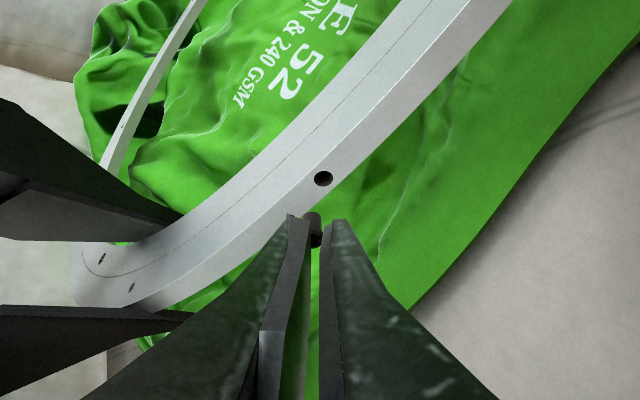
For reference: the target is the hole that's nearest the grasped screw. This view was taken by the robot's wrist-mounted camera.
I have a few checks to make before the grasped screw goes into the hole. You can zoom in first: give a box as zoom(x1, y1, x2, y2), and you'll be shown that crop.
zoom(260, 150, 360, 250)
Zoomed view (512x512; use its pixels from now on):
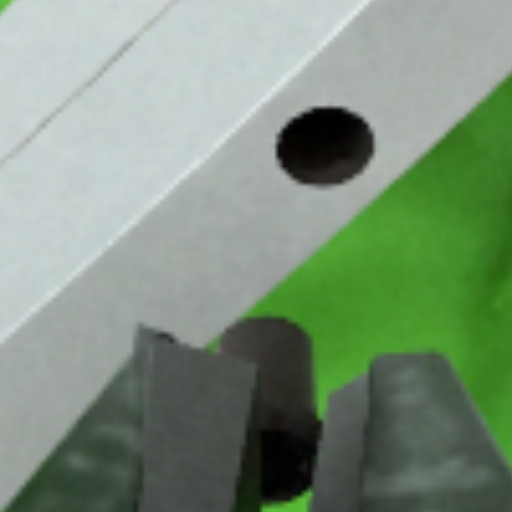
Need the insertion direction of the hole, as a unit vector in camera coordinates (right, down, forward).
[-0.09, -0.62, 0.78]
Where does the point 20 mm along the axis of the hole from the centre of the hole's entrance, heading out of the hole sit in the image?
(372, 449)
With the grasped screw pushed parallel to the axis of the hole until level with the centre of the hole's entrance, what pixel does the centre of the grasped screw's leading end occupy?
(245, 185)
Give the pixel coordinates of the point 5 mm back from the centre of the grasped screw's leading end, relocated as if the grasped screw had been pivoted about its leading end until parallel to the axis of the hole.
(273, 433)
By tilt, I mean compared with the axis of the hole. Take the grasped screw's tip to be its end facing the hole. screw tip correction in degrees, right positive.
-3
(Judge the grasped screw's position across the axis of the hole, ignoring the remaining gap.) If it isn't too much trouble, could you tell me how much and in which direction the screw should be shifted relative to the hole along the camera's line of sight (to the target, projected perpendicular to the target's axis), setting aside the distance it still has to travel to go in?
1.5 mm toward the camera
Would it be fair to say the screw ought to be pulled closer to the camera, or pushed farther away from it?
pulled
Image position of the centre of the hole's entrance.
(325, 147)
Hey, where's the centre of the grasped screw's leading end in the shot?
(264, 353)
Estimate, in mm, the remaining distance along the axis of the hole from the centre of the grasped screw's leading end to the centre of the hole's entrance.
11.7 mm
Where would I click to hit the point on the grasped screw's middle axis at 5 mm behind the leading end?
(266, 433)
